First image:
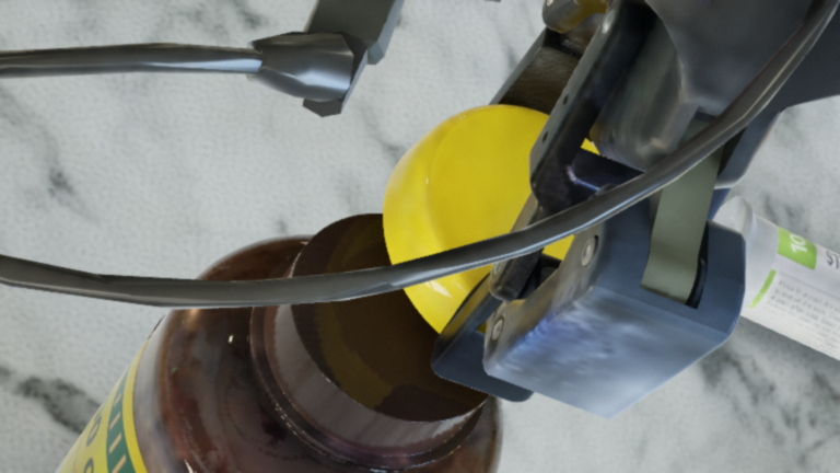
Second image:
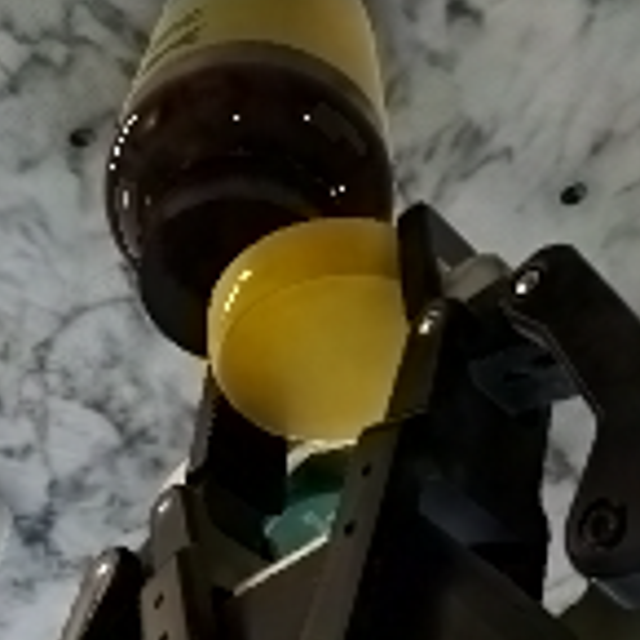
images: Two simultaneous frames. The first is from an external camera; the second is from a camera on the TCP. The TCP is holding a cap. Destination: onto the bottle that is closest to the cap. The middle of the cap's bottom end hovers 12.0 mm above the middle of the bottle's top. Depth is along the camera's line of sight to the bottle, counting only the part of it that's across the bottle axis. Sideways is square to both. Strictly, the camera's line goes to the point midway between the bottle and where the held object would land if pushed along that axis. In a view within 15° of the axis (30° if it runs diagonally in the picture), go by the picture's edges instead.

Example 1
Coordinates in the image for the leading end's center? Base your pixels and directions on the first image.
(501, 249)
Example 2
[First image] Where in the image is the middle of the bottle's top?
(401, 315)
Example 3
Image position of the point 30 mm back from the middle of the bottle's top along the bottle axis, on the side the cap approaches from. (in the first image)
(459, 243)
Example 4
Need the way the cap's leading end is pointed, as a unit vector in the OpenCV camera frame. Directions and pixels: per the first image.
[-0.49, 0.43, 0.76]
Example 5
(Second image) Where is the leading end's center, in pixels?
(334, 316)
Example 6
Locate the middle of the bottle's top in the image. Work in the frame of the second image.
(241, 287)
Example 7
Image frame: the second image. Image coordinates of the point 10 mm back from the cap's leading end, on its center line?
(339, 349)
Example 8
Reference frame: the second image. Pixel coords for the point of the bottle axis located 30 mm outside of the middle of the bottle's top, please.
(232, 373)
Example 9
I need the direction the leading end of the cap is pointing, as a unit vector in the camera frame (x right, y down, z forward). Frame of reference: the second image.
[-0.07, -0.64, 0.77]
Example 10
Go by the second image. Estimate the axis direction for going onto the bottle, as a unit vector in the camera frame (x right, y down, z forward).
[0.00, -0.56, 0.83]
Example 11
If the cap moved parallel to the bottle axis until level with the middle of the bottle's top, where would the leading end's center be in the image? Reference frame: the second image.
(333, 284)
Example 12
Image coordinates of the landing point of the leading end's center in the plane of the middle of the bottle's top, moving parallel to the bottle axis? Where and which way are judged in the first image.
(477, 277)
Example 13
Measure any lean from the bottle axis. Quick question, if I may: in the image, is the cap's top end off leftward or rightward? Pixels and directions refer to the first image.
It is off 7° rightward.
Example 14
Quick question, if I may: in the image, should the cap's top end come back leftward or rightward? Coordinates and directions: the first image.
It should come back 7° leftward.
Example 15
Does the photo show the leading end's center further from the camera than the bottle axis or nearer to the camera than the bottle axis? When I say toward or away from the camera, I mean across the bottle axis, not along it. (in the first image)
Further
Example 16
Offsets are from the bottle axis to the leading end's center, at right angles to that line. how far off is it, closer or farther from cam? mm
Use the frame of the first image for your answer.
farther, 20.6 mm
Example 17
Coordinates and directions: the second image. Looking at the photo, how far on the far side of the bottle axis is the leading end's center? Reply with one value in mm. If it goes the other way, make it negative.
-1.7
